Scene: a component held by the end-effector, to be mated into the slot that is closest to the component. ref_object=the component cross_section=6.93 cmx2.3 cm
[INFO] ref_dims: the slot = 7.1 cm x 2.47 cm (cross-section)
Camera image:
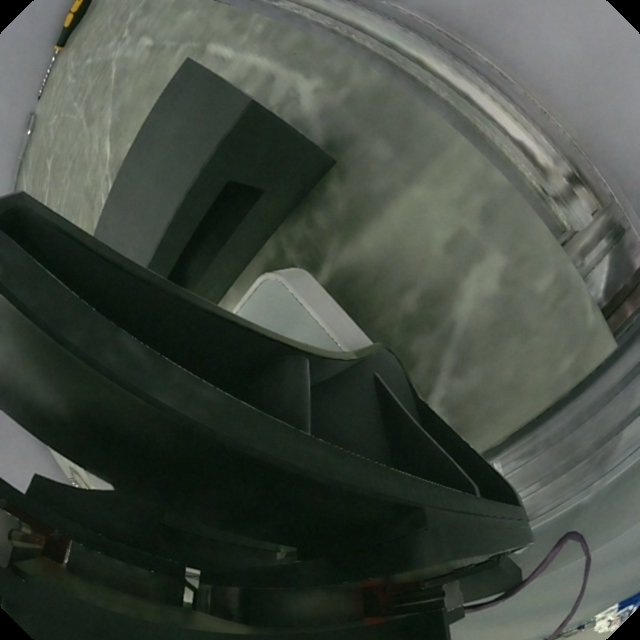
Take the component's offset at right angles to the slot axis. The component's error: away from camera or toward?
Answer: Away from the camera.

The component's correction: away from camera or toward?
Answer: Toward the camera.

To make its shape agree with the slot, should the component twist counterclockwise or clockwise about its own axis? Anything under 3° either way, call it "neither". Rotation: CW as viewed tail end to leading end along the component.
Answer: neither

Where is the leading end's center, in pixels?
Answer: [238, 314]

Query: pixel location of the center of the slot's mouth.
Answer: [199, 255]

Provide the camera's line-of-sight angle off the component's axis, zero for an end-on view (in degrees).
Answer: 76°

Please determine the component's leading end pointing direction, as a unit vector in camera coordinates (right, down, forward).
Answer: [-0.67, -0.74, 0.06]

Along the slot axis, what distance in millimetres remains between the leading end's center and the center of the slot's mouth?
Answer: 25.1 mm

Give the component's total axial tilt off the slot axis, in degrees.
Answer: 1°
